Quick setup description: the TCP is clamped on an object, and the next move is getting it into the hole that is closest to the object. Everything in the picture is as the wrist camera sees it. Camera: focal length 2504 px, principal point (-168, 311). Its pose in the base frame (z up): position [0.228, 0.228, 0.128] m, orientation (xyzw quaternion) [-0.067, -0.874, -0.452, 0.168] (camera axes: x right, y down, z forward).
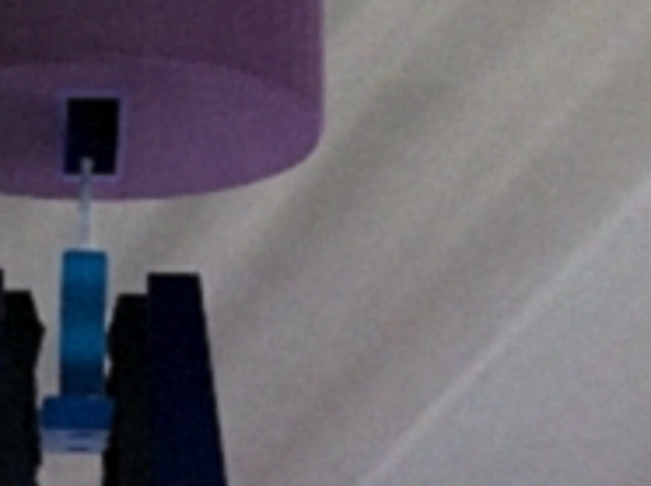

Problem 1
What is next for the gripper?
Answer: Swing the object's back end 5.5° toward the viewer, pivoting on its leading end. Move the object 5 mm away from the viewer. Then guide it straight in.
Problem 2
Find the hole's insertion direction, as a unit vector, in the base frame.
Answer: [-0.36, -0.38, -0.85]
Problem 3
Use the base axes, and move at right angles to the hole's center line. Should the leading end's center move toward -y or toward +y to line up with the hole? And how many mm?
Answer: +y, 4 mm
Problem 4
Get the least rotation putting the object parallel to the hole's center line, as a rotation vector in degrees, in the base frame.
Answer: [5, 1, -2]
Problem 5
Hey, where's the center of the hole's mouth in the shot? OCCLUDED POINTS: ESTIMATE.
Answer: (90, 138)
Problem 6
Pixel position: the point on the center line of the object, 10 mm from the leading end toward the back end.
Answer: (82, 316)
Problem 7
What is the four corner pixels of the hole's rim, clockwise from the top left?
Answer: (62, 97), (120, 98), (115, 175), (63, 174)
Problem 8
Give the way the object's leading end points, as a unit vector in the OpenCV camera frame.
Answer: [0.04, -0.99, 0.14]
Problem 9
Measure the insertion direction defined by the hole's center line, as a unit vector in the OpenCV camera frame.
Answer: [0.05, -0.97, 0.23]
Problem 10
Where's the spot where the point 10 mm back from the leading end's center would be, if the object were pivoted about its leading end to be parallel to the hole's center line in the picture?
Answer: (82, 314)
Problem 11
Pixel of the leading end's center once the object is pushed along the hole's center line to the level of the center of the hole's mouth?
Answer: (86, 118)
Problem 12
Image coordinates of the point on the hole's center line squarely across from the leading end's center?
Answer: (89, 195)
